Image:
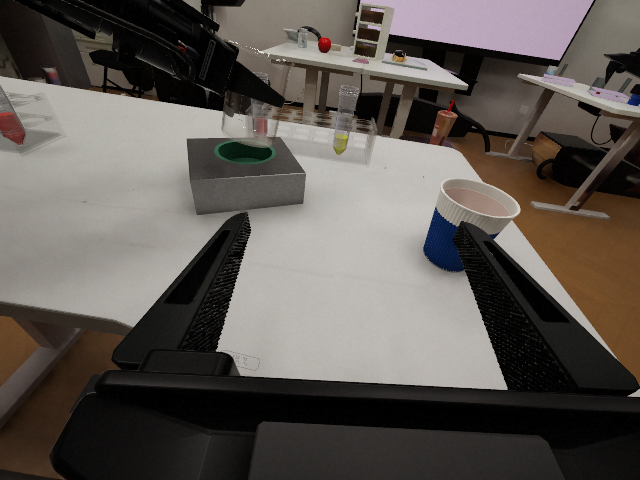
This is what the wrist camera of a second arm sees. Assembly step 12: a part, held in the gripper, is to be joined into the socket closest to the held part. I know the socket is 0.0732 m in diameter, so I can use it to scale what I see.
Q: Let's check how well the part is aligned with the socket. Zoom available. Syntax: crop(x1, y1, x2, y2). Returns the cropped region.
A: crop(140, 40, 330, 230)
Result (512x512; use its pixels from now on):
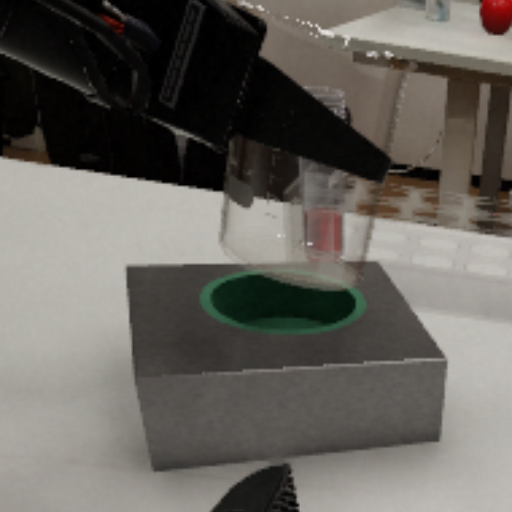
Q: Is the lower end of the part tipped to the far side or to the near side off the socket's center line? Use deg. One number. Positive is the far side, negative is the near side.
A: -4
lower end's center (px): (291, 264)
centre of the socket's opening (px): (284, 299)
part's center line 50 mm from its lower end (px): (309, 158)
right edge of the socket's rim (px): (355, 301)
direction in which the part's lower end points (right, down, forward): [-0.30, 0.80, 0.52]
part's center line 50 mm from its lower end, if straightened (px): (286, 155)
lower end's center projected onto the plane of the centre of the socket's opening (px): (293, 304)
